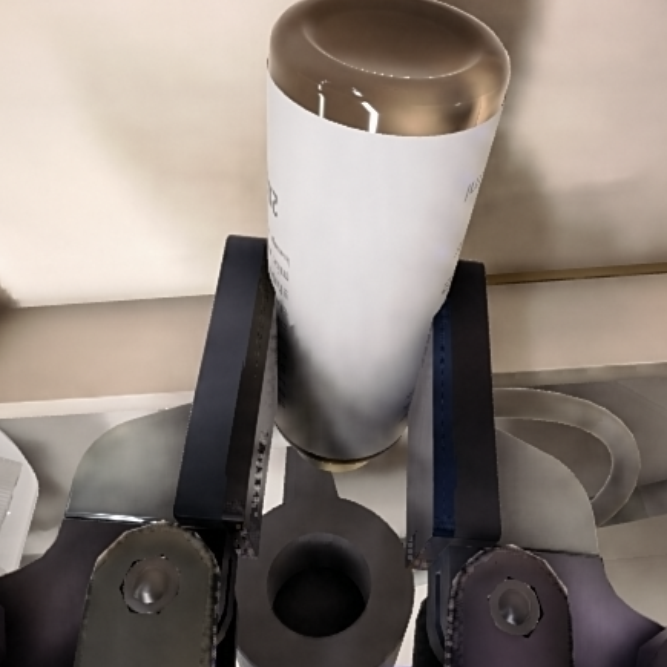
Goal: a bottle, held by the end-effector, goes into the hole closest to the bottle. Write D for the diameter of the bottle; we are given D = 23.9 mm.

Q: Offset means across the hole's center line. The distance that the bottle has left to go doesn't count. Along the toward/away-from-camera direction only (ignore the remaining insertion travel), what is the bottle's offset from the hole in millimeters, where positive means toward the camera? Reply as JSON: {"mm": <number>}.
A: {"mm": -3.5}
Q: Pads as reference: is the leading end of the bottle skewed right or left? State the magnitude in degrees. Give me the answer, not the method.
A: left, 1 deg
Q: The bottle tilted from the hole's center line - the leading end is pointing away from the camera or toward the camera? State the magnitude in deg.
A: away, 1 deg
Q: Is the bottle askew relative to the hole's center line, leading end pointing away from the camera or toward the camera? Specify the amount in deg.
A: away, 1 deg
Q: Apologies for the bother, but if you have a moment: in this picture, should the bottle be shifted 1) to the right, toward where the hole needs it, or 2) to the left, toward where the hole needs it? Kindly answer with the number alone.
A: 2
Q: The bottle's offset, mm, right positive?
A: 2.7 mm
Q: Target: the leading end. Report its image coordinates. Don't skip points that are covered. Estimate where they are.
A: (336, 432)
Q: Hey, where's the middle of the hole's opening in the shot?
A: (319, 582)
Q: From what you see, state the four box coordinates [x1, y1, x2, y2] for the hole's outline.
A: [266, 532, 371, 637]
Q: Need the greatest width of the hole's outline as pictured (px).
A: 106 px
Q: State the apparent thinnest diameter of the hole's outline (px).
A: 103 px
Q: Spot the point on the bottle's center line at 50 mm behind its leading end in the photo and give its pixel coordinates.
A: (368, 203)
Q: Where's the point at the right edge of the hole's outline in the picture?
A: (371, 582)
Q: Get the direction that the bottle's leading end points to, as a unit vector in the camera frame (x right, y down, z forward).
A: [-0.11, 0.65, 0.75]
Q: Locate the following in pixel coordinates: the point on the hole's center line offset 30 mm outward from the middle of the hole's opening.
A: (319, 528)
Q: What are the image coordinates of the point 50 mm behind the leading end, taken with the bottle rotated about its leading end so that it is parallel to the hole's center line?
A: (347, 199)
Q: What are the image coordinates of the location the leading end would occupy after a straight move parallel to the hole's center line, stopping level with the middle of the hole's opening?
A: (330, 568)
